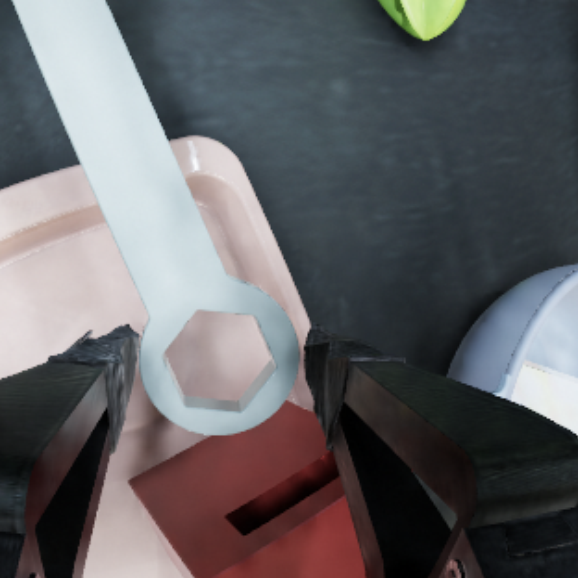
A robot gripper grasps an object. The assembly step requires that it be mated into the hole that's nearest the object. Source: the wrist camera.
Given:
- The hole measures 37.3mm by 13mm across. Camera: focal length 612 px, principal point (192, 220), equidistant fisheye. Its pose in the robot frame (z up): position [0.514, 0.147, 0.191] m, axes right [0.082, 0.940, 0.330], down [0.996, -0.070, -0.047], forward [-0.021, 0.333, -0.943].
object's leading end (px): (249, 422)
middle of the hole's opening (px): (294, 489)
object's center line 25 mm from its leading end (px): (208, 332)
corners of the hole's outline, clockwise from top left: (223, 516), (338, 445), (364, 459), (243, 536)
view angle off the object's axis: 68.8°
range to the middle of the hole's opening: 16.4 cm
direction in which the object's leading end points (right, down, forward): [0.41, 0.91, 0.03]
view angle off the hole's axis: 58.0°
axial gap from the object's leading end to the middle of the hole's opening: 23.2 mm
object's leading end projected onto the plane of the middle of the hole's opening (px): (280, 494)
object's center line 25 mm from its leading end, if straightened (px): (210, 333)
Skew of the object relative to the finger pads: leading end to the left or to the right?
right
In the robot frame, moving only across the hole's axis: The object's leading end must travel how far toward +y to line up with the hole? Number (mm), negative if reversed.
3.4
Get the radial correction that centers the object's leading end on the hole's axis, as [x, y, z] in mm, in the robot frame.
[-1.2, 3.4, 1.2]
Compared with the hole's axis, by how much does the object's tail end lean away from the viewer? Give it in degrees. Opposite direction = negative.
3.3
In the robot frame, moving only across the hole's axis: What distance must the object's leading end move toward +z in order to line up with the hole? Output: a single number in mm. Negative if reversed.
1.2
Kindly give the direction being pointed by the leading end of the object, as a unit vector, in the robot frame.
[0.94, 0.33, 0.06]
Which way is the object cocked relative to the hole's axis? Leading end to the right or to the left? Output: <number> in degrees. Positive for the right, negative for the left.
1.2
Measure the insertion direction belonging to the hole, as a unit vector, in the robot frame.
[0.95, 0.33, 0.00]
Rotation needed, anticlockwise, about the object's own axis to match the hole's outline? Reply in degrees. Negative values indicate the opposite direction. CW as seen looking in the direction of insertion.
17.0
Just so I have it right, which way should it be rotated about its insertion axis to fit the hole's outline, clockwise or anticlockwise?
Anticlockwise
